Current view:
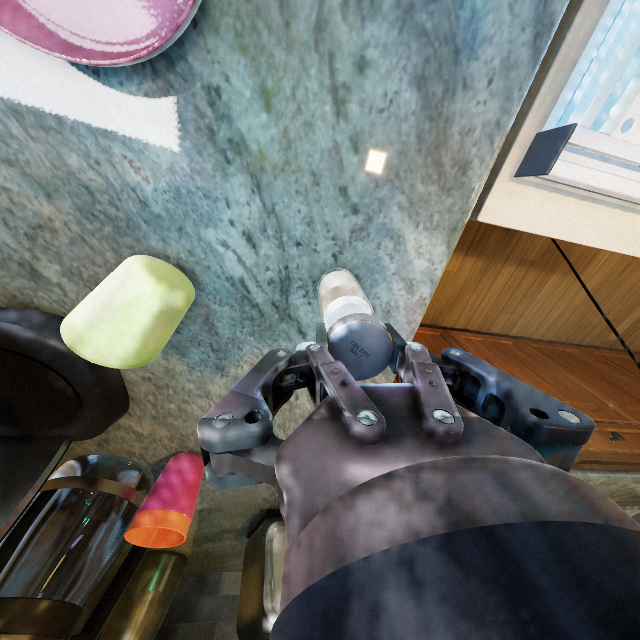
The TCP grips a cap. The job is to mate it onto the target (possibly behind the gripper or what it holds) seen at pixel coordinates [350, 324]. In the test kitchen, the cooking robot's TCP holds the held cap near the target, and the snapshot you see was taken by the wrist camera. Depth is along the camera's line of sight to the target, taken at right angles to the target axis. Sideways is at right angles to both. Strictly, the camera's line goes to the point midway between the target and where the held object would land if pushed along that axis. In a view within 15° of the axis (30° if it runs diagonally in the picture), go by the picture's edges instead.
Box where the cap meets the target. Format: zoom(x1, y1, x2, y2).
zoom(290, 260, 410, 380)
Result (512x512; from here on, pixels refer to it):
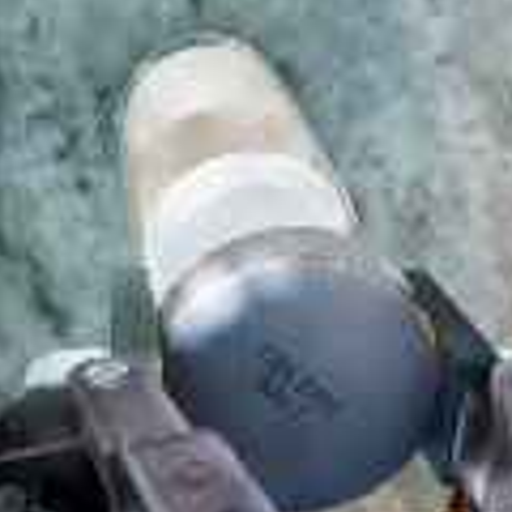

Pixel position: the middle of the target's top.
(256, 276)

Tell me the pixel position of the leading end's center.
(282, 352)

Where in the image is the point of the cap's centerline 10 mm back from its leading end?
(293, 380)

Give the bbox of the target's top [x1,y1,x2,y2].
[149, 179, 362, 363]

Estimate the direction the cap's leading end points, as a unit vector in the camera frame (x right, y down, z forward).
[-0.01, -0.35, 0.94]

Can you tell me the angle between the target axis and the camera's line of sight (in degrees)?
33

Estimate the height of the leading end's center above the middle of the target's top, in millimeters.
24

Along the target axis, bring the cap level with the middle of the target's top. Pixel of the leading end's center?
(256, 278)

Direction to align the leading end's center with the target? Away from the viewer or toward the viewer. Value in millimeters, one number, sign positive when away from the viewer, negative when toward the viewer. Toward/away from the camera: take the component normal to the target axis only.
0

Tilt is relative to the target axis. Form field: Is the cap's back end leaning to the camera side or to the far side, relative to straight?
The back end leans 10° to the camera side.

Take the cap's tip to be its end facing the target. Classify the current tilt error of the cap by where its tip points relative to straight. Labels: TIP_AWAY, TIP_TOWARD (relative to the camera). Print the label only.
TIP_AWAY
